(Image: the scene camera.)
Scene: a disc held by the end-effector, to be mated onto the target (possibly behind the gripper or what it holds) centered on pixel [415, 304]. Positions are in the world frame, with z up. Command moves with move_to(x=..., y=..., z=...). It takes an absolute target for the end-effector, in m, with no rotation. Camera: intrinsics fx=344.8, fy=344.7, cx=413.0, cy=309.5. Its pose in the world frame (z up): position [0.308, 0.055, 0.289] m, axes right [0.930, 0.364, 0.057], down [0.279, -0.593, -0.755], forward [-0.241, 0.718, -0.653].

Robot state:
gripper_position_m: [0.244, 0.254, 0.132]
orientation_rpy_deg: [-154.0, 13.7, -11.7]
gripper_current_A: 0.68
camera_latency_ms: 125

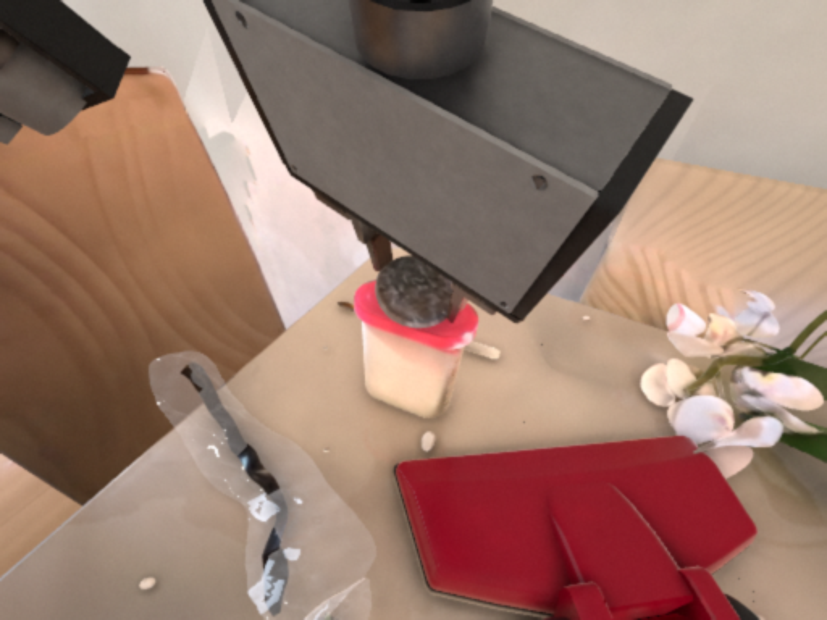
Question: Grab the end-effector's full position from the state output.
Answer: [0.244, 0.254, 0.132]
